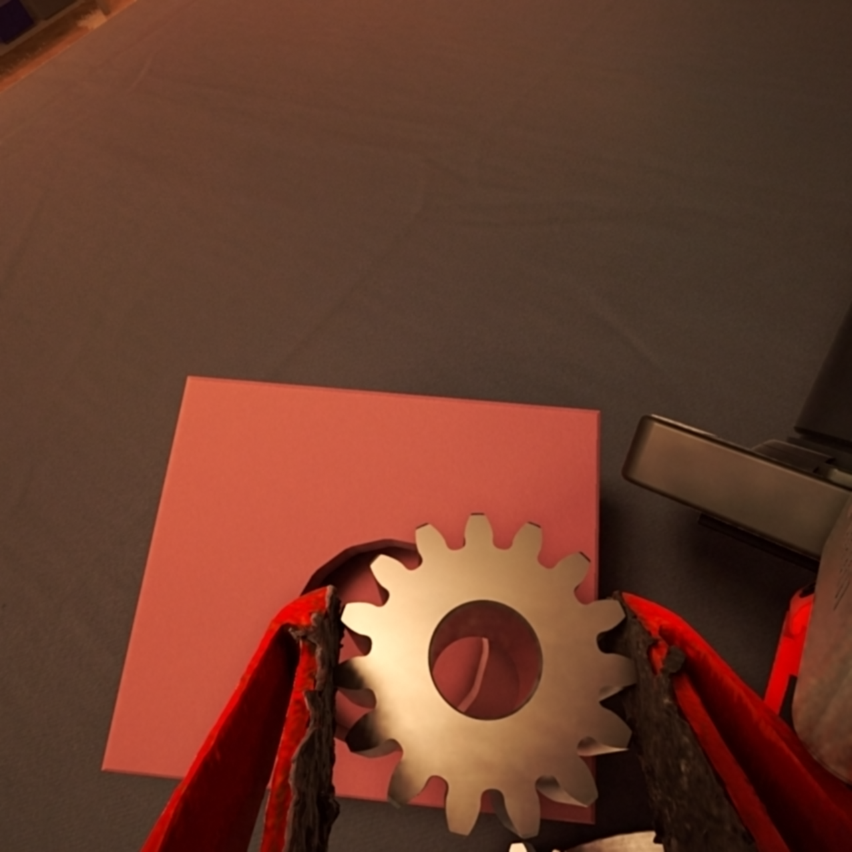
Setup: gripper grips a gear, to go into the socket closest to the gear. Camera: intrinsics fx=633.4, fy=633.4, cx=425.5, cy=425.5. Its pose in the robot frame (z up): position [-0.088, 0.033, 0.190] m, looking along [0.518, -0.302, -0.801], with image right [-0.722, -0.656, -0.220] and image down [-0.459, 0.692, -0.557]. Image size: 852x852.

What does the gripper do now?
Tilt the gear's rear end 12 deg toward the bottom of the picture, pivoting on its leading end. Move the gear 0.0173 m to the left and 0.0060 m toward the top of the picture. Then guide it straight in.
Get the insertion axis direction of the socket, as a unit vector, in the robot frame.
[0.35, -0.09, -0.93]
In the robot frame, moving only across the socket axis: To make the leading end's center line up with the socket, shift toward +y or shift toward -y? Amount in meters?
+y, 0.0068 m
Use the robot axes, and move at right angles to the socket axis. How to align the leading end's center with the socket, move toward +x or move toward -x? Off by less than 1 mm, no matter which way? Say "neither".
+x
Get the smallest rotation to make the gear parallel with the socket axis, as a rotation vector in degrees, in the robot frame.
[-9, -8, -2]
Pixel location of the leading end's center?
(475, 682)
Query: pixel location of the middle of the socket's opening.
(387, 641)
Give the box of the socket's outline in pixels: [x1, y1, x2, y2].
[287, 538, 488, 751]
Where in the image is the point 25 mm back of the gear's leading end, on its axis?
(484, 657)
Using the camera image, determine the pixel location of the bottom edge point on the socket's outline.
(385, 753)
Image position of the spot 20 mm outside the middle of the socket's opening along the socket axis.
(379, 644)
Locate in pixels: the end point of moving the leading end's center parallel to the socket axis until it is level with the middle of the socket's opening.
(467, 670)
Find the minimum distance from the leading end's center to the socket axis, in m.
0.0183 m
